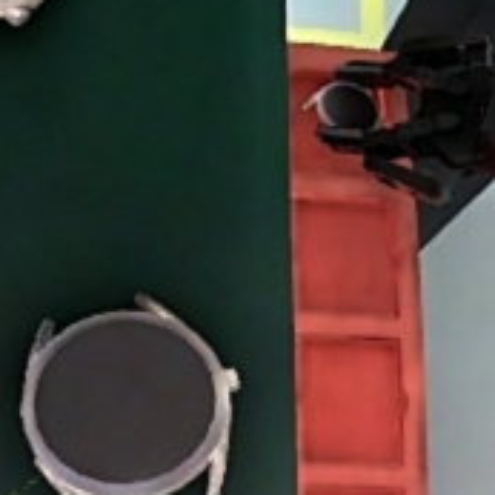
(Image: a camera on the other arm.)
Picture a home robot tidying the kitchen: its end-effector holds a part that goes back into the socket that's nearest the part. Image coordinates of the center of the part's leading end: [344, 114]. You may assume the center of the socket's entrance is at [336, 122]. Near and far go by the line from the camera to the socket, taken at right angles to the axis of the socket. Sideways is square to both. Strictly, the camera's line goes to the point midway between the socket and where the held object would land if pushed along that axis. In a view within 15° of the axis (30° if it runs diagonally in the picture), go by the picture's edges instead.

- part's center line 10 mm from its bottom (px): [350, 109]
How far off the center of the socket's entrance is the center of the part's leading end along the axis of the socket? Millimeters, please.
Can't tell exactly from this far: about 0 to 52 mm. A closer look would help.
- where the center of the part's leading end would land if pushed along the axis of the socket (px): [341, 119]
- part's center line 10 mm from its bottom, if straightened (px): [347, 108]
